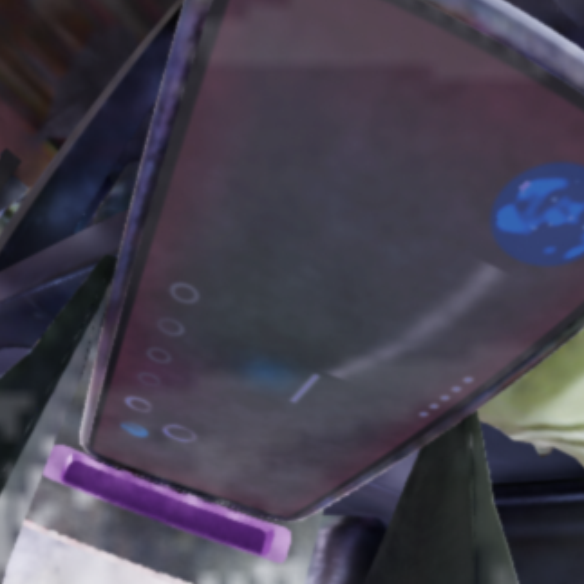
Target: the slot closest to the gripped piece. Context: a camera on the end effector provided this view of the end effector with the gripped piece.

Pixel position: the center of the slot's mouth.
(168, 506)
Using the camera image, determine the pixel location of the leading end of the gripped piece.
(190, 480)
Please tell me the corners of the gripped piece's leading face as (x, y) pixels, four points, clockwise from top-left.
(103, 434), (281, 496), (275, 522), (94, 460)
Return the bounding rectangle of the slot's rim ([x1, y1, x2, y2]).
[58, 450, 276, 556]
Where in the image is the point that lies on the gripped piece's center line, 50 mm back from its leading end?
(236, 425)
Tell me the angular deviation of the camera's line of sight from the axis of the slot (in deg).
12°
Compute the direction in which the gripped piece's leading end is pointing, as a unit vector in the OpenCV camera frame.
[-0.25, 0.55, 0.80]
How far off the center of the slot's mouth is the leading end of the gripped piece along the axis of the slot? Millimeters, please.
Hard to tell when looking along the axis: probably 10 to 32 mm. A look from the side would help.
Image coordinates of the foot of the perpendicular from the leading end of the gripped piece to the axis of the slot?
(173, 499)
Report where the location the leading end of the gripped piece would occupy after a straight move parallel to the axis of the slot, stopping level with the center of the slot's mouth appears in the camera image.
(184, 487)
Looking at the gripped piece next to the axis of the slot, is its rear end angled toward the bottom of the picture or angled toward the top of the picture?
up
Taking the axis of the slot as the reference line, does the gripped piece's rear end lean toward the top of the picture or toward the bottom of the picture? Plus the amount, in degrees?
up, 5°
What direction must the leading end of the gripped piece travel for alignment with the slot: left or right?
left
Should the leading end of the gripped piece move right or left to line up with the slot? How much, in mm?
left, 5.5 mm
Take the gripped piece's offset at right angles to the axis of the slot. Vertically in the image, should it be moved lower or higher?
Lower
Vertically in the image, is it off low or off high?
High
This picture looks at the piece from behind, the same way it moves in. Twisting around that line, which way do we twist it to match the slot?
Clockwise.
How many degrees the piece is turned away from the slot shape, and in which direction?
2° counterclockwise
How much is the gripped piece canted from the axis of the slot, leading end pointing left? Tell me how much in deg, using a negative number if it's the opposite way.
4
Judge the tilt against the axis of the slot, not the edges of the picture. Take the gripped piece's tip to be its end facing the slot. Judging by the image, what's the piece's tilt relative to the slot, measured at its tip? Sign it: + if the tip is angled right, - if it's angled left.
-4°
